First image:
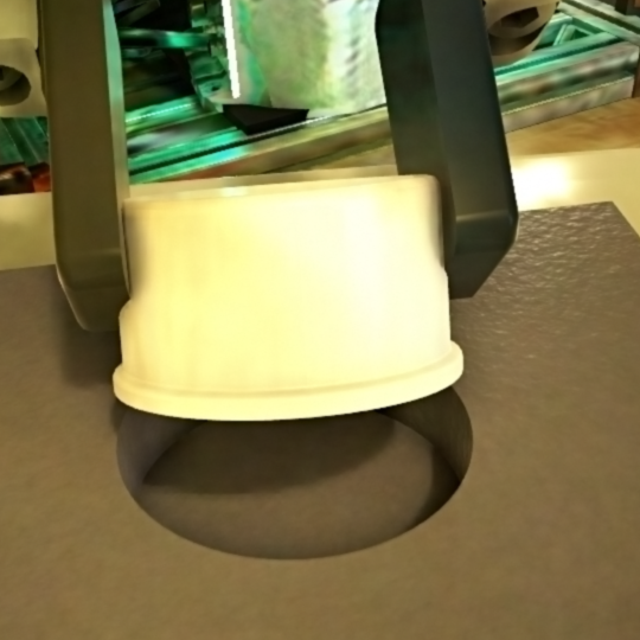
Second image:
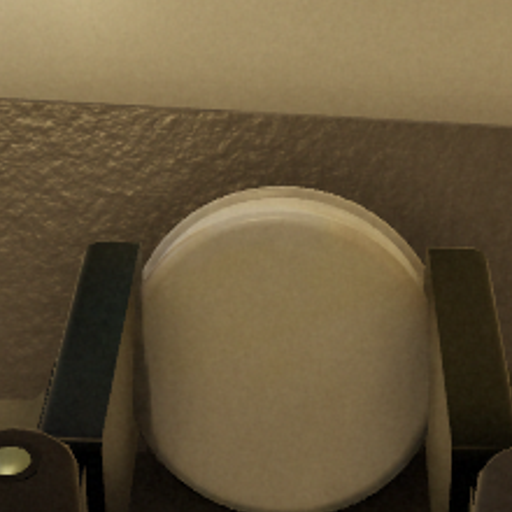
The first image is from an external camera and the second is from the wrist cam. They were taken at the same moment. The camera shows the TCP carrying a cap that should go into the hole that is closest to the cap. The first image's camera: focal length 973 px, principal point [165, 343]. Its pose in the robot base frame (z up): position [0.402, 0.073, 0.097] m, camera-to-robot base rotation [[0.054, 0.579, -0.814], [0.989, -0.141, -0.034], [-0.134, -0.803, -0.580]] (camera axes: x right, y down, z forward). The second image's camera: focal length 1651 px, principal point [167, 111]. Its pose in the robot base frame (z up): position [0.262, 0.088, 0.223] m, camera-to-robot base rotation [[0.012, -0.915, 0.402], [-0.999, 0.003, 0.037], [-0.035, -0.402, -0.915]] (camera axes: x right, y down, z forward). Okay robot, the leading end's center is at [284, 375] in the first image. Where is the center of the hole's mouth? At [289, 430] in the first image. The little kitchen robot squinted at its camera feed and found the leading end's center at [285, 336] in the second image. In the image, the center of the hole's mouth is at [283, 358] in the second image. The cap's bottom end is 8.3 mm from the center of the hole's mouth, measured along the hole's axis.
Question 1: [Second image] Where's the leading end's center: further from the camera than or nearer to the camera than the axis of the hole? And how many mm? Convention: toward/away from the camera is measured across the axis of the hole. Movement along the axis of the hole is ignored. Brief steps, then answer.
The second image: leading end at [285, 336], hole at [283, 358]
The first image: leading end at [284, 375], hole at [289, 430]
Let g be the gap along the axis, d the offset away from the second image's camera, and s the offset to the right in the second image
s ≈ 0.0 mm
In the second image it looks 2.6 mm out along the axis: 0.26 g + 0.96 d = 2.6
In the first image it looks 6.0 mm out along the axis: 0.75 g - 0.66 d + 0.01 s = 6.0
Solving: g = 8.4 mm, d = 0.4 mm
So: 0.4 mm further
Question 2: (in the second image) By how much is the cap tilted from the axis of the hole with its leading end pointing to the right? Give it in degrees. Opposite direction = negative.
0
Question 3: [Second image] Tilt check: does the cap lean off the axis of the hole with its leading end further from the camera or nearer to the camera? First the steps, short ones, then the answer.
Leading end at [285, 336]
20 mm back along its center line: [282, 365]
If it were straight, that would be at [291, 285]
The difference has a component of 75.4 px nearer to the camera
At about 8.92 px/mm, that's 75.4 / 8.92 = 8.5 mm
Its rear end leans asin(8.5 / 20) = 25° that way, so its leading end points further from the camera
So: further
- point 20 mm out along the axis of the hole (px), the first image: [277, 284]
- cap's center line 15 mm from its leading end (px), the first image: [274, 239]
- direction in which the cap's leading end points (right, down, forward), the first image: [0.09, 0.98, 0.19]
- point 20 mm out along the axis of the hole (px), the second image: [288, 311]
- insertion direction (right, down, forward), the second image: [0.03, 0.40, 0.91]
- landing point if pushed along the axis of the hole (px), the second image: [283, 355]
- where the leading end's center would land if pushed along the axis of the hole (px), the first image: [289, 432]
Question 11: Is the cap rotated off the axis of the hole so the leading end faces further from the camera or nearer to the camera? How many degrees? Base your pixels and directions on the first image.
25° nearer
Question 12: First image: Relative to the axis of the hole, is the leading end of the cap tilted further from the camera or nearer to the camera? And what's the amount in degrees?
25° nearer
